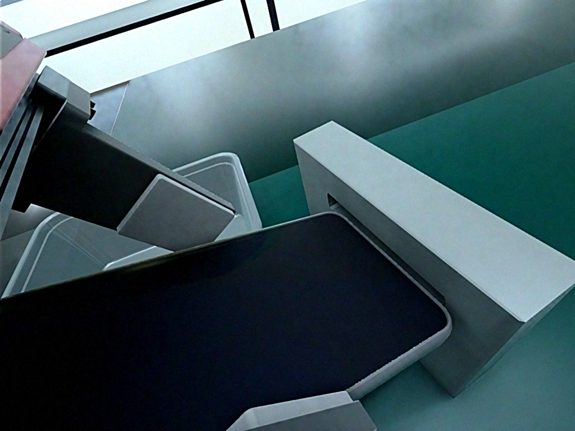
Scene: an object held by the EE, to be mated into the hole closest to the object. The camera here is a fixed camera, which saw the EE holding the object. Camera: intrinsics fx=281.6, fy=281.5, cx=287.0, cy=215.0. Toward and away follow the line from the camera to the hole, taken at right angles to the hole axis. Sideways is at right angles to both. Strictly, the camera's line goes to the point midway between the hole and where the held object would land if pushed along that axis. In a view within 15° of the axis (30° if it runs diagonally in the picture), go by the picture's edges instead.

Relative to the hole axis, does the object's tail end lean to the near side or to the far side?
Near side
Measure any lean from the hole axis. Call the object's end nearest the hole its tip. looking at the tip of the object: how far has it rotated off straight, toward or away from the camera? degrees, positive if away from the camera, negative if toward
+18.0°
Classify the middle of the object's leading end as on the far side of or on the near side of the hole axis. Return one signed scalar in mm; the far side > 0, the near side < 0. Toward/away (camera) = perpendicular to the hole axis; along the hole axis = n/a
-5.2
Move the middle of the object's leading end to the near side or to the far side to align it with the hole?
Far side
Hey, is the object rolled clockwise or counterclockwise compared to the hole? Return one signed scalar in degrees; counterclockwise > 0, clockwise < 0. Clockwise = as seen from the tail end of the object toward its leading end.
0.0
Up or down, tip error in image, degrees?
Down 8.5°
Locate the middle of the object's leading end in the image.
[385, 260]
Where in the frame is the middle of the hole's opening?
[374, 243]
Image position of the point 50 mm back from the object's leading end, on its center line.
[291, 298]
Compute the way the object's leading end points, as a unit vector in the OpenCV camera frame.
[0.87, -0.22, 0.44]
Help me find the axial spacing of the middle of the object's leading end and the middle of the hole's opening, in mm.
3.0 mm
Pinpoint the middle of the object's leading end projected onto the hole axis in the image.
[369, 246]
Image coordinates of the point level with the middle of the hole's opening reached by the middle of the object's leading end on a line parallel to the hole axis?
[390, 257]
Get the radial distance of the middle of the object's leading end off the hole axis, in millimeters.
10.8 mm
